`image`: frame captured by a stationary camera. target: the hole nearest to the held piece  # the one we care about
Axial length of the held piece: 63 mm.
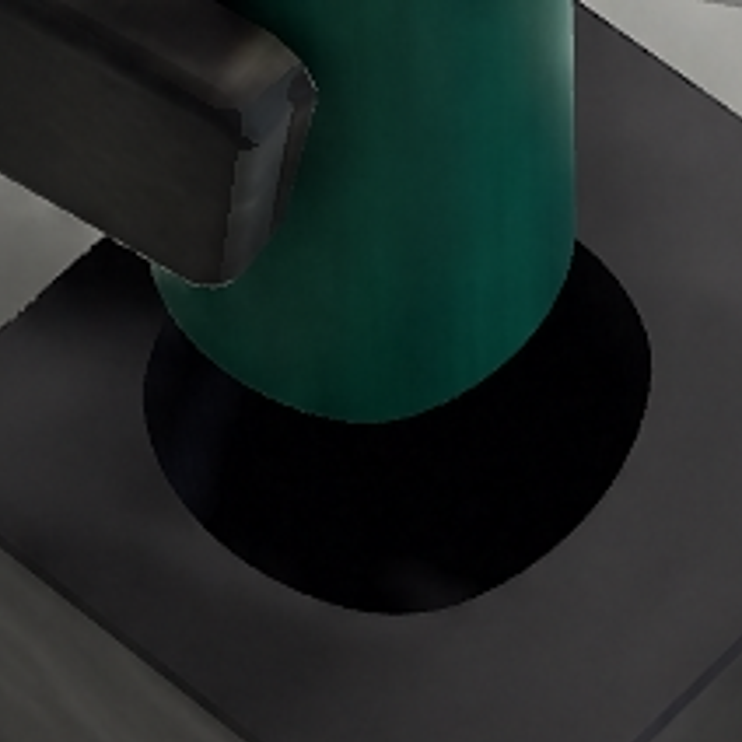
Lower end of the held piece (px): [362, 254]
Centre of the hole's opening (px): [397, 394]
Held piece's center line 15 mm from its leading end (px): [354, 109]
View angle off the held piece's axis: 38°
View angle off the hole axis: 33°
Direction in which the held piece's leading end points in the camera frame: [0.02, 0.55, 0.83]
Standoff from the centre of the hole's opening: 6 mm
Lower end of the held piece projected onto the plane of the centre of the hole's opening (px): [370, 305]
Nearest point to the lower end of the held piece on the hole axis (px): [390, 343]
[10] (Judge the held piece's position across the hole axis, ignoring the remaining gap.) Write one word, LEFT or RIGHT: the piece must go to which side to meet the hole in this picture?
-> RIGHT
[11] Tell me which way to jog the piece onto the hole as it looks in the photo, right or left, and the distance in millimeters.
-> Right, 1 millimeter
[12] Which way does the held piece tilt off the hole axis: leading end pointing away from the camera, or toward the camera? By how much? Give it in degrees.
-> Toward, 3°
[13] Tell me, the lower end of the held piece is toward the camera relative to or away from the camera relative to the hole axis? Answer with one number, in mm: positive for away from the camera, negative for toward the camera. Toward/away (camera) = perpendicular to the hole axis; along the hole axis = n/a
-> 7
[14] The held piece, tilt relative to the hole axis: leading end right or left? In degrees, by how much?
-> Left, 3°
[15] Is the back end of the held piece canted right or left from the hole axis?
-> Right
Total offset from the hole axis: 7 mm
